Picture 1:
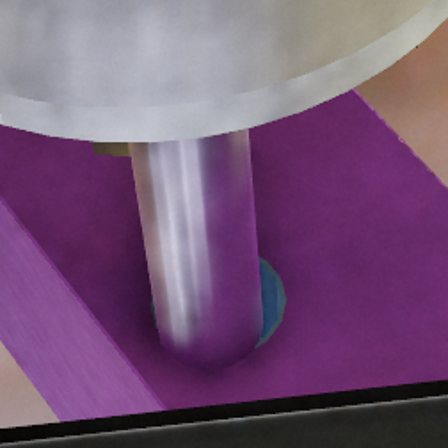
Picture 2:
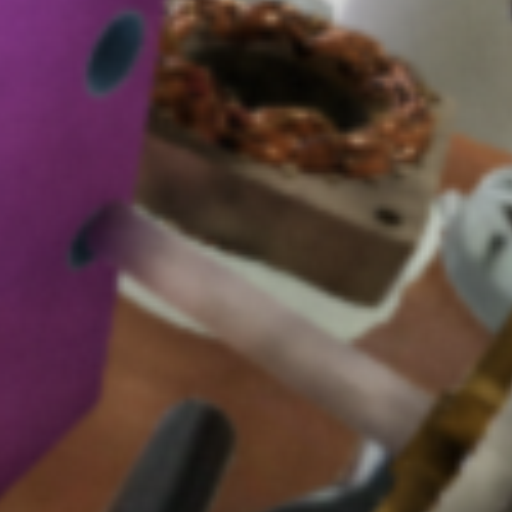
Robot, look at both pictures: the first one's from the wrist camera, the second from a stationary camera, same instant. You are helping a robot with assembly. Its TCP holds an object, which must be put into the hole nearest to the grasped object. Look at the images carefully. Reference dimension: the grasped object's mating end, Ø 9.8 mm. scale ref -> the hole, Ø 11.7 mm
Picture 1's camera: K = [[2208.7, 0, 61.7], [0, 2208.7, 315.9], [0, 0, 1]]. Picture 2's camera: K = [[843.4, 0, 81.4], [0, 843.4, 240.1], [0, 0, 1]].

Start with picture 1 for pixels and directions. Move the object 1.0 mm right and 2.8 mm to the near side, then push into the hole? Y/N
No. That move goes the wrong way. Move the object 1.0 mm right and 2.8 mm to the far side. Then slide it straight in.
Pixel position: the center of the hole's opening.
(218, 301)
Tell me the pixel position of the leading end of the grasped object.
(210, 324)
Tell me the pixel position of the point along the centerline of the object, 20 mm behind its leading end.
(196, 203)
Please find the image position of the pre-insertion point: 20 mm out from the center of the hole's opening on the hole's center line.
(205, 177)
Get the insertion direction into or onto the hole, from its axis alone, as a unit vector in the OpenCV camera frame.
[0.12, 0.54, 0.84]
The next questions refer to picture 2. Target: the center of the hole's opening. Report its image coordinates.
(92, 237)
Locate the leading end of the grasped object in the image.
(104, 224)
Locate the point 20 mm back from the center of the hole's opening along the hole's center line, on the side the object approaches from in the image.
(188, 303)
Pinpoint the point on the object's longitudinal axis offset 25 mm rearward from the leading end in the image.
(227, 305)
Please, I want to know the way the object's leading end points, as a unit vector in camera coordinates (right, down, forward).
[-0.76, -0.51, 0.41]
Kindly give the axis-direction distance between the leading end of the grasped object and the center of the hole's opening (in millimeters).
0.4 mm
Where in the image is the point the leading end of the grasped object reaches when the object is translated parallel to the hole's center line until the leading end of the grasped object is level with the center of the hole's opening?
(102, 223)
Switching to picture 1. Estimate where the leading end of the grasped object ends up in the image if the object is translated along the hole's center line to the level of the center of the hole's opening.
(210, 327)
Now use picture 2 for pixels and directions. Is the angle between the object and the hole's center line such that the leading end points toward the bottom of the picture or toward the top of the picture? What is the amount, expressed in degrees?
down, 0.5°
